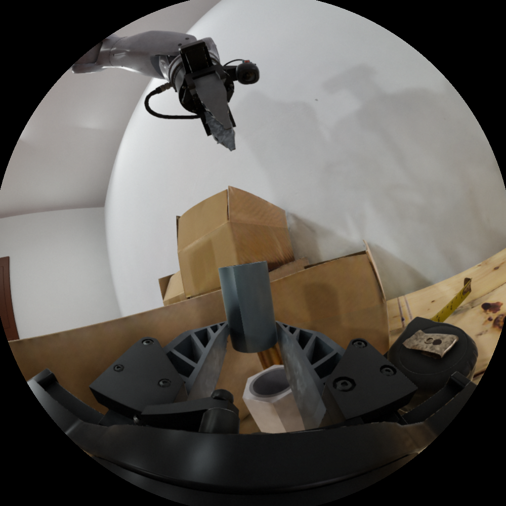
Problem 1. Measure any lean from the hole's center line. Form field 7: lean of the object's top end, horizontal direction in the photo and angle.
Right, 10°

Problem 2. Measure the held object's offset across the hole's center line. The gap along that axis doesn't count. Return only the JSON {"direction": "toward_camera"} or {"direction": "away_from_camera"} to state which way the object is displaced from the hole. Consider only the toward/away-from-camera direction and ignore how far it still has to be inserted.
{"direction": "toward_camera"}

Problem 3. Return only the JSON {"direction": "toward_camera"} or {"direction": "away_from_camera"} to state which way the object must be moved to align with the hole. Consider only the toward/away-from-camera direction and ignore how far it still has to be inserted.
{"direction": "away_from_camera"}

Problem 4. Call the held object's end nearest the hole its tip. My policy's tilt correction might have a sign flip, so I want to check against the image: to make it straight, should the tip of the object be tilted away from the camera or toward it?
The tip should be tilted toward the camera.

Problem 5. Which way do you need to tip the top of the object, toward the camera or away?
away

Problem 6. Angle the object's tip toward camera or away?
toward

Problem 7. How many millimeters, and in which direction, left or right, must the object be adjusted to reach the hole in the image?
1.8 mm, right
